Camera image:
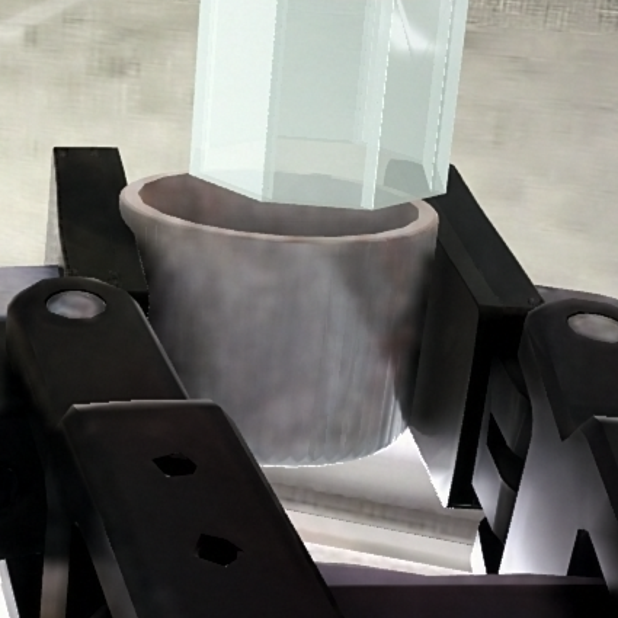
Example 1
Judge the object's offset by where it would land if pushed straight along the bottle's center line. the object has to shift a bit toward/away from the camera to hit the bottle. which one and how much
away, 2.4 mm

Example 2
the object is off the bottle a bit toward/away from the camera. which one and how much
toward, 2.4 mm

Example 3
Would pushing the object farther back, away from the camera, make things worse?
No

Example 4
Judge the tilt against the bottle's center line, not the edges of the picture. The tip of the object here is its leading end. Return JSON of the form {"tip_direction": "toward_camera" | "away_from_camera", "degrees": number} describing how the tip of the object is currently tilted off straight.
{"tip_direction": "away_from_camera", "degrees": 4}

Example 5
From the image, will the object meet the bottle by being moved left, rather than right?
No

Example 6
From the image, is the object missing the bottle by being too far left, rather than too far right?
Yes

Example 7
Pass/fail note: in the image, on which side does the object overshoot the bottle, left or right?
Left
